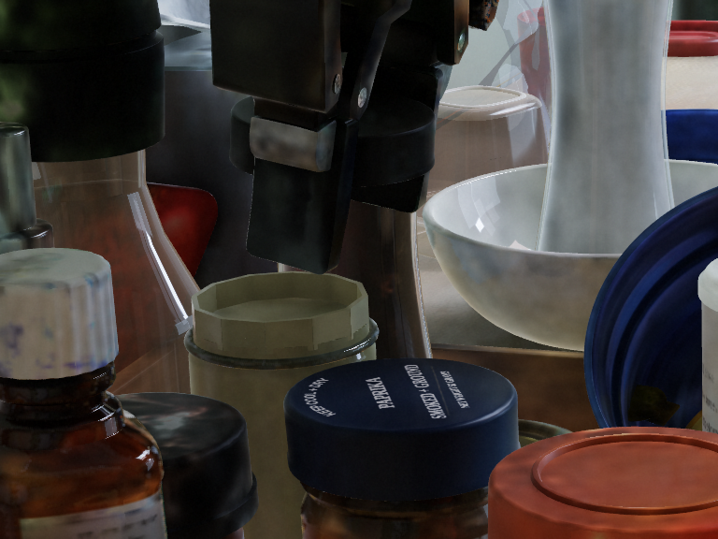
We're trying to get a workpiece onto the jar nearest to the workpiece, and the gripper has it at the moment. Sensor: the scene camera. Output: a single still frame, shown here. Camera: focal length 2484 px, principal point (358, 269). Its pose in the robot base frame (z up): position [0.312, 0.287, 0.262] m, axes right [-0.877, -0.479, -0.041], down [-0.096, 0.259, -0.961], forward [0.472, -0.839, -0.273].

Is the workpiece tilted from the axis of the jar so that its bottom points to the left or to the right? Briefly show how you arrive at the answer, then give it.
Bottom at (331, 159)
10 mm back along its center line: (333, 119)
If it were straight, that would be at (330, 118)
The difference has a component of 2.8 px to the right
At about 4.13 px/mm, that's 2.8 / 4.13 = 0.7 mm
Its tail end leans asin(0.7 / 10) = 4° that way, so its bottom points to the left
Answer: left

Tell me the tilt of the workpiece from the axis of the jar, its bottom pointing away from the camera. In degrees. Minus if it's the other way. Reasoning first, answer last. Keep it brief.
Bottom at (331, 159)
10 mm back along its center line: (333, 119)
If it were straight, that would be at (330, 118)
The difference has a component of 0.3 px nearer to the camera
At about 0.89 px/mm, that's 0.3 / 0.89 = 0.3 mm
Its tail end leans asin(0.3 / 10) = 2° that way, so its bottom points further from the camera
Answer: 2

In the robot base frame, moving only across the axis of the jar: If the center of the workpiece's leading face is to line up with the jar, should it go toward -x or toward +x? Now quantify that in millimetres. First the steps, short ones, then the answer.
Move to the right ≈ -14.5 mm, along [-0.86, -0.51, 0.00]
Move further from the camera ≈ 1.6 mm, along [0.51, -0.86, 0.00]
x: -14.5 × -0.86 + 1.6 × 0.51 = 13.3 mm
Answer: +x, 13.3 mm

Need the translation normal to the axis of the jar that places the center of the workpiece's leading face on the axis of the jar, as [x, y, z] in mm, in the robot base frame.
[13.3, 6.0, 0.0]

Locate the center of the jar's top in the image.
(279, 295)

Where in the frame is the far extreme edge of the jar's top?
(279, 271)

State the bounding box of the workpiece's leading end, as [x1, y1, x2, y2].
[229, 132, 434, 187]

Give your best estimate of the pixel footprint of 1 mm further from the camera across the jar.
1.1

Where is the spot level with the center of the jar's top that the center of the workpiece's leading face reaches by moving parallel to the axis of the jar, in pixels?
(338, 294)
